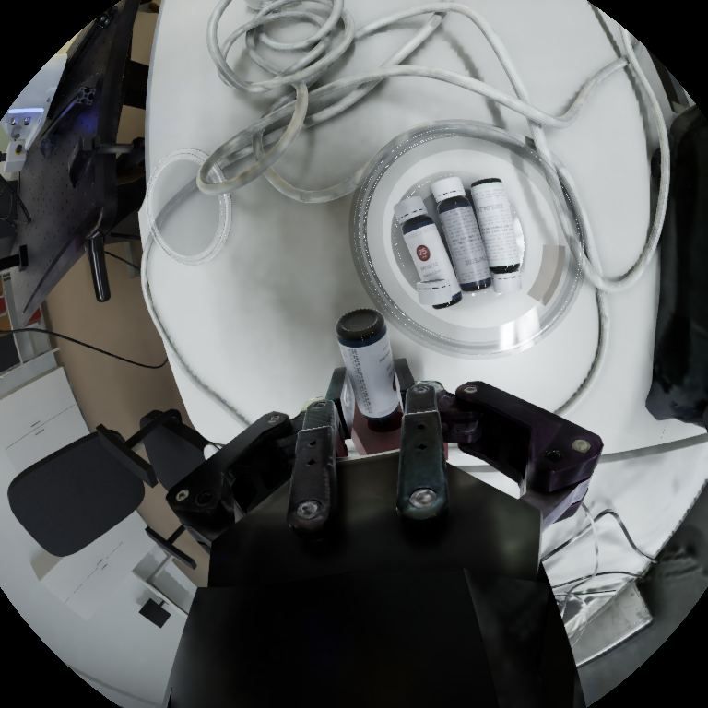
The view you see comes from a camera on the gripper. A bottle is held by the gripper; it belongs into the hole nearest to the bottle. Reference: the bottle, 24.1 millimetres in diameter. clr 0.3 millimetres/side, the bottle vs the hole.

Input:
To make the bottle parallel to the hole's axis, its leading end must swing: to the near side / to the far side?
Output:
Near side

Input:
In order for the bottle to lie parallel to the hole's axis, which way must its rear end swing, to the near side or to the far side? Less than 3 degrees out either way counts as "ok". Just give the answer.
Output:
Far side
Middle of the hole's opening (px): (386, 421)
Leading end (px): (381, 415)
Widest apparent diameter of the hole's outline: 40 px
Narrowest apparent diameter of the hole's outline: 21 px
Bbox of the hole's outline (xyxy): [367, 410, 406, 432]
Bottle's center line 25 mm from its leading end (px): (375, 388)
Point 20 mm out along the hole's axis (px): (381, 392)
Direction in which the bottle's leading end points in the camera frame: [0.21, 0.76, 0.61]
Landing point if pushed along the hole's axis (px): (382, 422)
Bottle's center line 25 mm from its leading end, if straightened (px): (375, 379)
